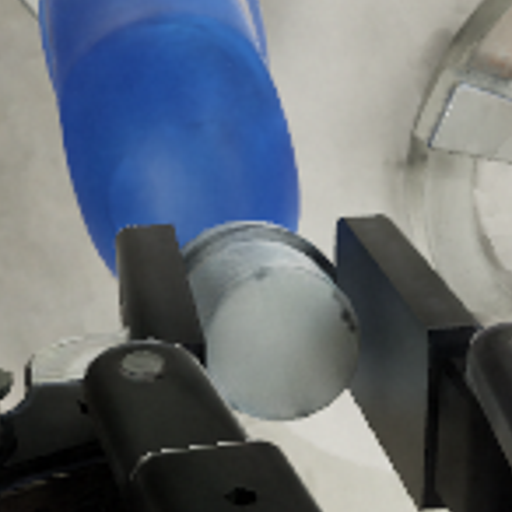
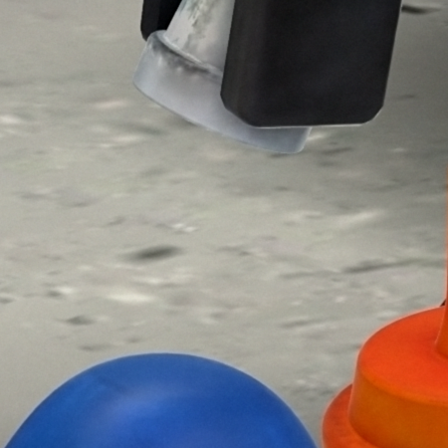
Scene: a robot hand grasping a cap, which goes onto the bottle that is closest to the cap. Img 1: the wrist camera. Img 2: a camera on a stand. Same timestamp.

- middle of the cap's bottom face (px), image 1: (244, 311)
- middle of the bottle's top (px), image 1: (197, 234)
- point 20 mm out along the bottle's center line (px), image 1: (210, 292)
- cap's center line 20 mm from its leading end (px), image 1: (275, 338)
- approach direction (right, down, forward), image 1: [0.05, -0.43, 0.90]
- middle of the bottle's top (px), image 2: (154, 367)
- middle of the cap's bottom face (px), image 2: (216, 115)
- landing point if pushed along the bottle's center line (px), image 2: (202, 368)
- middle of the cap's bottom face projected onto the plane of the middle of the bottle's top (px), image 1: (214, 199)
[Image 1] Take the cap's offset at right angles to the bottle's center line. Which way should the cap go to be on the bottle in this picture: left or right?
left
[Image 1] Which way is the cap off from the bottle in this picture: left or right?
right
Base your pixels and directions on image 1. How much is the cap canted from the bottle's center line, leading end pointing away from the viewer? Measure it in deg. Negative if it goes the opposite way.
18.8
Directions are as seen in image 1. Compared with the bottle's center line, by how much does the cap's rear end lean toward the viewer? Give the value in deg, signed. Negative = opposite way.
18.8
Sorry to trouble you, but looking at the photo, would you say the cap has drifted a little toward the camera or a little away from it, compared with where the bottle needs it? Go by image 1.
toward
